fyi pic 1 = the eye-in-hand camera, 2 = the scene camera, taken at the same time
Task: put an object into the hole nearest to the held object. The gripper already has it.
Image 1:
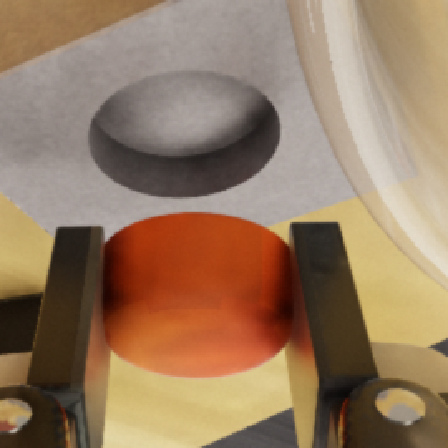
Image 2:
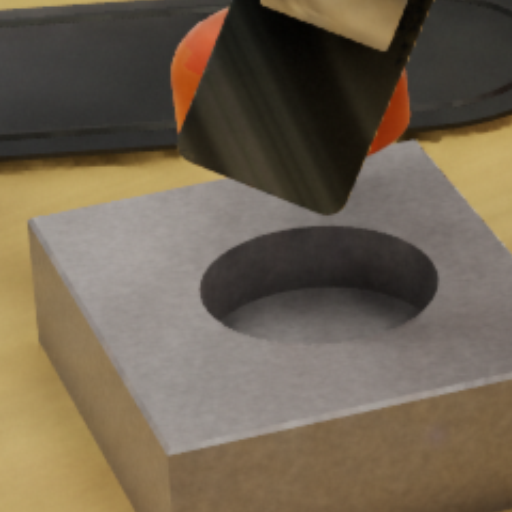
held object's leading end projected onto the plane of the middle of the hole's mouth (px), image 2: [303, 284]
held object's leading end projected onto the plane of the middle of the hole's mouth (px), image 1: [187, 147]
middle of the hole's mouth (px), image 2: [318, 283]
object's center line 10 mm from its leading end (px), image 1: [196, 321]

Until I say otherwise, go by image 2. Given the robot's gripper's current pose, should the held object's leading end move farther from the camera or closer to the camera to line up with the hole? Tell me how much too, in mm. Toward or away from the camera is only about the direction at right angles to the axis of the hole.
0 mm

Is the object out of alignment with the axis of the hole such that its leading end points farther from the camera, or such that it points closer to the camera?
closer

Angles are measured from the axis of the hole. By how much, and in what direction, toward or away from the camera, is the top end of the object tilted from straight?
6° away from the camera

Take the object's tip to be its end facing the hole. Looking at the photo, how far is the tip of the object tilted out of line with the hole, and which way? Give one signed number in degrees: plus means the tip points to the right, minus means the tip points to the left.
3°

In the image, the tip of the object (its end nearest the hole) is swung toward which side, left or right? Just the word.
right
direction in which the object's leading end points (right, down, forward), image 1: [0.00, -0.89, 0.45]
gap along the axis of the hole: 22 mm
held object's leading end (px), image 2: [295, 132]

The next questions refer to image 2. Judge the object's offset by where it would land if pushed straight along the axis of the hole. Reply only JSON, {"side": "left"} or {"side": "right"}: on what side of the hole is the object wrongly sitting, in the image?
{"side": "left"}
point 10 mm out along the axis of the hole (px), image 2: [315, 216]
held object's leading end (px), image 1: [197, 261]
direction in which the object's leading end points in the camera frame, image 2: [0.12, 0.92, 0.38]
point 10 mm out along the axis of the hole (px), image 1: [189, 189]
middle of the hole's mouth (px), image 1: [185, 139]
